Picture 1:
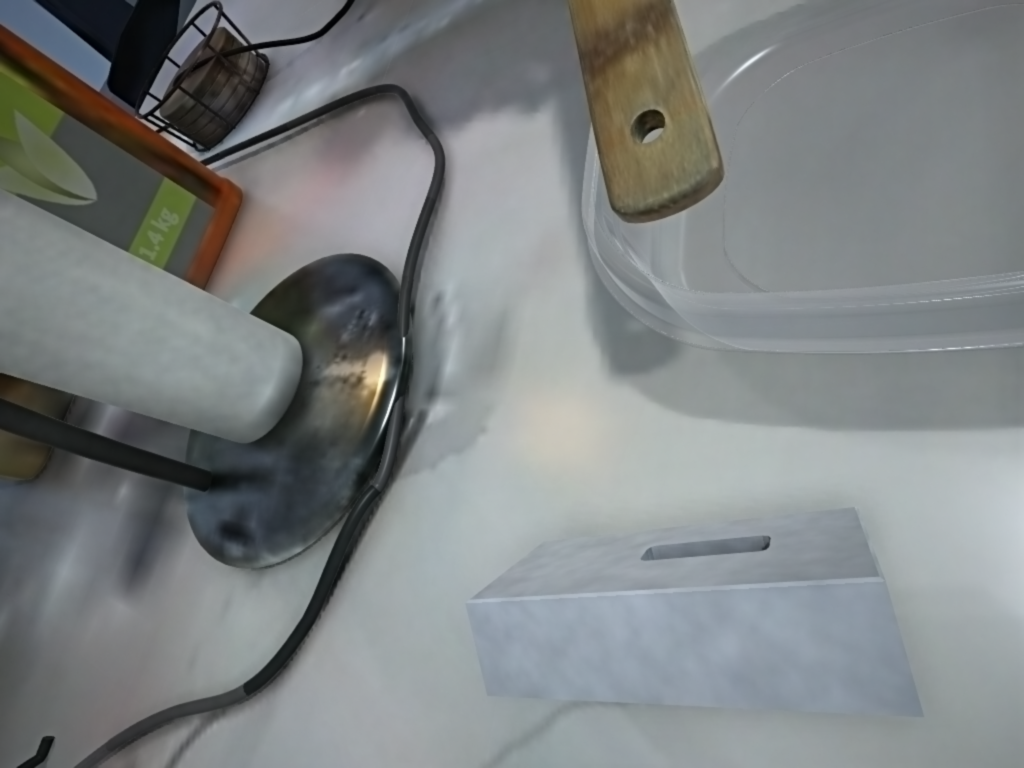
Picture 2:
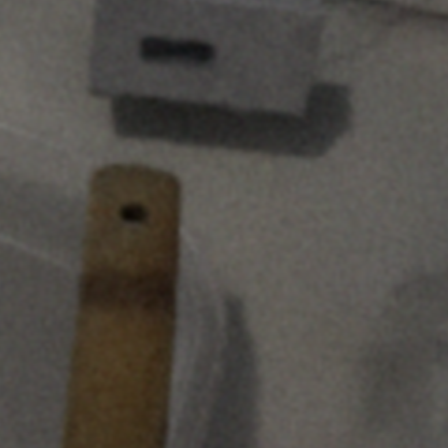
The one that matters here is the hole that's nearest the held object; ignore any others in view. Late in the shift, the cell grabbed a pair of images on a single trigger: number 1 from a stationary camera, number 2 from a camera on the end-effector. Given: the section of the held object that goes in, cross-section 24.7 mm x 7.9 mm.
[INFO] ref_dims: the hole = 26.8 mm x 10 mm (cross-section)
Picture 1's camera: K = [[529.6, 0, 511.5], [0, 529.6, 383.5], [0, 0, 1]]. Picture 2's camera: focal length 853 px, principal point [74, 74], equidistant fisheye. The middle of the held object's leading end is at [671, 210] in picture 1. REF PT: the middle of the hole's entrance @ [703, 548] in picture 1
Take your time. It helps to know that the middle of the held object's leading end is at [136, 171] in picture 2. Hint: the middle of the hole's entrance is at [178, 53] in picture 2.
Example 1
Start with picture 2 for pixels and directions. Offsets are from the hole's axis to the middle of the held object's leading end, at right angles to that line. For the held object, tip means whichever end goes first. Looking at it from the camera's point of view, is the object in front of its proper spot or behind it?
behind
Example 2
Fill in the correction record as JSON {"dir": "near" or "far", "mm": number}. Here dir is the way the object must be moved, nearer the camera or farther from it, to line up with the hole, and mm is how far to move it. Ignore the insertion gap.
{"dir": "near", "mm": 1.7}
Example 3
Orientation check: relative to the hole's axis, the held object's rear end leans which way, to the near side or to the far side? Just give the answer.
far side
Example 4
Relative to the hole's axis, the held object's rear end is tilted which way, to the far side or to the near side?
far side
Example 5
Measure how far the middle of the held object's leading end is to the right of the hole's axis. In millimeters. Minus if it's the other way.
-11.7
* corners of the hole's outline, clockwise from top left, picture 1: [649, 546], [771, 534], [768, 550], [638, 561]
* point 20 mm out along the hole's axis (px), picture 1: [679, 458]
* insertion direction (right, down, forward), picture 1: [0.24, 0.97, -0.06]
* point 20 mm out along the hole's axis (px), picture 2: [178, 79]
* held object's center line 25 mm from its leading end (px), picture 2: [130, 240]
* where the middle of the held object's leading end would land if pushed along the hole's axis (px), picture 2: [144, 56]
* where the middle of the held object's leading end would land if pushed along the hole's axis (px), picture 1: [760, 538]
